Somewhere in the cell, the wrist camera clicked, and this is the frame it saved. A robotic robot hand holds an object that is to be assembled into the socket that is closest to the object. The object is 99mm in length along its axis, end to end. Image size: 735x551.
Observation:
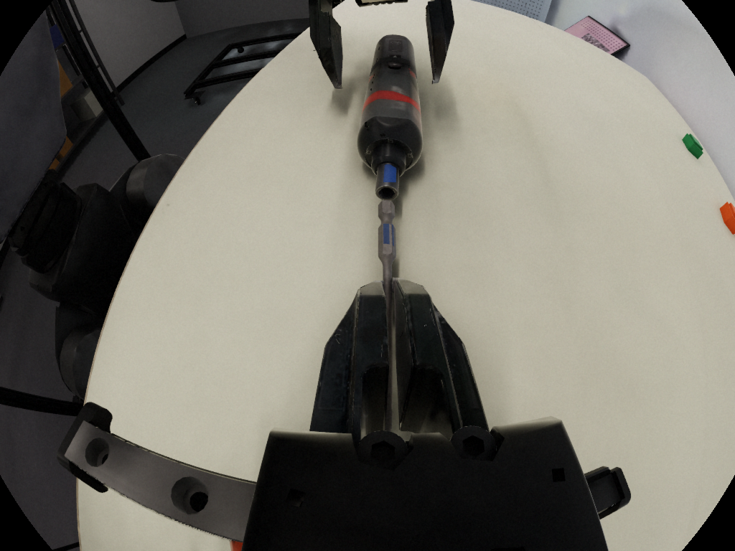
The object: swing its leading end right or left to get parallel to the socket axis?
Right
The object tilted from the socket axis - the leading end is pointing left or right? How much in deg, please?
4.0° left
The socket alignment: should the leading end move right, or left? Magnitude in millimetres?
0.0 mm
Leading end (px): (386, 203)
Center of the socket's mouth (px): (386, 193)
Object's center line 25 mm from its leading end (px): (387, 255)
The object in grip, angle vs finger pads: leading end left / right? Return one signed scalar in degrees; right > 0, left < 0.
-0.2
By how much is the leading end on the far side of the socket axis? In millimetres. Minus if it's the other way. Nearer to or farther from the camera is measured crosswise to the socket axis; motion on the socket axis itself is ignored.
-0.6
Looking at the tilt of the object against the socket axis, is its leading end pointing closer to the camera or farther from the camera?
Closer
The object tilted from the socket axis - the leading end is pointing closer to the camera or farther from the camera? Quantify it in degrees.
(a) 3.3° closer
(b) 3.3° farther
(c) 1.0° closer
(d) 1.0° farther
a
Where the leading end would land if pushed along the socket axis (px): (386, 192)
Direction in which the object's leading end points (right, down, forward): [0.02, -0.93, 0.37]
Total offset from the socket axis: 0.6 mm
